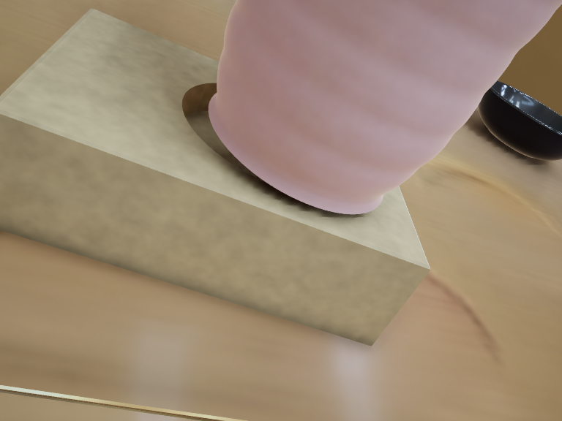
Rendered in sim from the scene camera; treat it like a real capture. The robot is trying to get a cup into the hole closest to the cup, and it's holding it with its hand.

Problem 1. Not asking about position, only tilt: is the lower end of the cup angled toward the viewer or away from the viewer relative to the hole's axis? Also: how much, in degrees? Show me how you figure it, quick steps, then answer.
If it were straight, the cup would be seen about 66° from end-on
It's seen about 65° from end-on
Its rear end leans 66 - 65 = 1° toward the viewer, so its lower end points away from the viewer
Answer: Away, 1°

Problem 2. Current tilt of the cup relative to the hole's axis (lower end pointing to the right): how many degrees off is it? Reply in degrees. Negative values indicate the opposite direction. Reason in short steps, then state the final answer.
Lower end at (297, 150)
30 mm back along its center line: (348, 66)
If it were straight, that would be at (343, 62)
The difference has a component of 6.4 px to the right
At about 3.61 px/mm, that's 6.4 / 3.61 = 1.8 mm
Its rear end leans asin(1.8 / 30) = 3° that way, so its lower end points to the left
Answer: -3

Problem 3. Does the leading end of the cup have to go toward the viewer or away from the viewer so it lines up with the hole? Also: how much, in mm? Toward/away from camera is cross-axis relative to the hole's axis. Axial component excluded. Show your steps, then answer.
Lower end at (297, 150), hole at (277, 136)
Gap along the axis ≈ 2.7 mm
Pushed straight in, it lands at (293, 157)
Its miss has a component of 11.9 px toward the viewer
Scale that way ≈ 1.3 px/mm
Offset = 11.9 / 1.3 = 9.2 mm
Answer: Away, 9.2 mm

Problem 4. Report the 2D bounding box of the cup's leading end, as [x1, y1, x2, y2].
[207, 92, 379, 217]

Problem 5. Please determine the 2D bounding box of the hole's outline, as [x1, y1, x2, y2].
[182, 83, 365, 199]

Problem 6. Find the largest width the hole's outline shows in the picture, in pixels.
202 px

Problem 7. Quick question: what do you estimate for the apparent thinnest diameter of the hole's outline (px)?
81 px

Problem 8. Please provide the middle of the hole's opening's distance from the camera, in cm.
18.0 cm

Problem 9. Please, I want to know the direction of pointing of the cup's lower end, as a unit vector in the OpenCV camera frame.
[-0.46, 0.72, 0.52]
